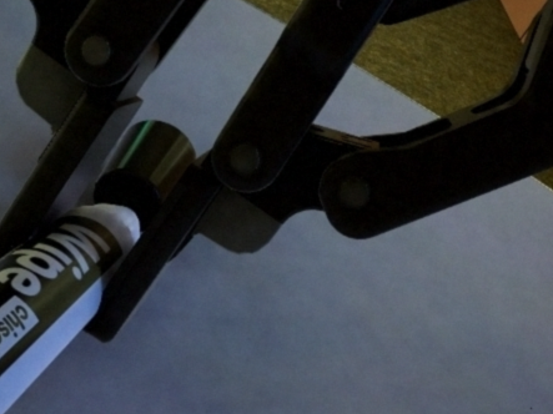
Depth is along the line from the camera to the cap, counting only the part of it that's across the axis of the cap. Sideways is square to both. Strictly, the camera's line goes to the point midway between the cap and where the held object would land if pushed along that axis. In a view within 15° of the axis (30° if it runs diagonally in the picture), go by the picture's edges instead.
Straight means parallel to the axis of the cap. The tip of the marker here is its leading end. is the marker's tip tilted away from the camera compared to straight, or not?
yes

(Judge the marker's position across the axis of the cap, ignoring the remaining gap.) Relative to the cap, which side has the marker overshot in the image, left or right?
Right

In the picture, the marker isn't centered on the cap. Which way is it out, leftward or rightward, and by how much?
Rightward, 1.7 mm
